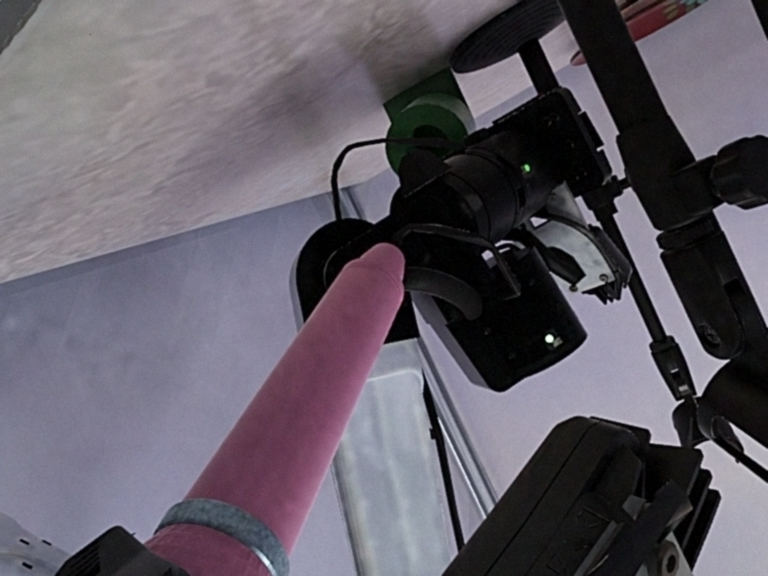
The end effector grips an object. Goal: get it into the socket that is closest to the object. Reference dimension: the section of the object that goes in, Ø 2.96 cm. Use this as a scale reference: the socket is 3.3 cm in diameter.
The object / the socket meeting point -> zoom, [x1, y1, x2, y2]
[250, 90, 610, 450]
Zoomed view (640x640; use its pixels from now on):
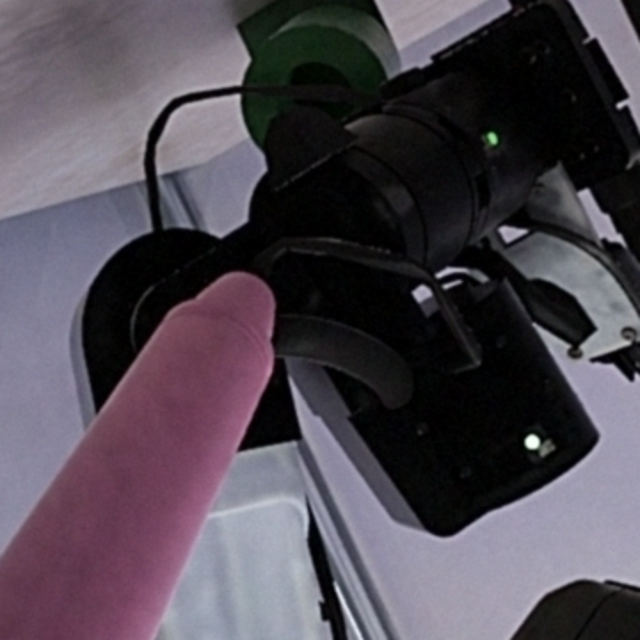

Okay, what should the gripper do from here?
Swing the object's tail end 4° to the right and 9° toward the top of the picture, pivoting on its leading end. Shift the object 12 mm to the left and 9 mm toward the top of the picture. Then push it straight in.
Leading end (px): [244, 298]
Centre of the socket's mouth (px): [314, 102]
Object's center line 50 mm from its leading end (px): [187, 403]
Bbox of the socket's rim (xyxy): [275, 61, 354, 141]
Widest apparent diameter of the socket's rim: 80 px
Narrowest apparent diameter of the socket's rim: 78 px
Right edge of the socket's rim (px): [354, 103]
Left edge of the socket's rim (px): [275, 100]
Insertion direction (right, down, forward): [0.20, -0.38, 0.90]
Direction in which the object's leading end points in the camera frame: [0.27, -0.52, 0.82]

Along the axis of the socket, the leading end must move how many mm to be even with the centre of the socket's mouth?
Hard to tell from nearly end-on: probably 172 to 225 mm. A side view would help.
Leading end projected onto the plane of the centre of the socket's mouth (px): [341, 126]
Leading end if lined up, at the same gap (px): [200, 261]
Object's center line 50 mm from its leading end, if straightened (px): [201, 375]
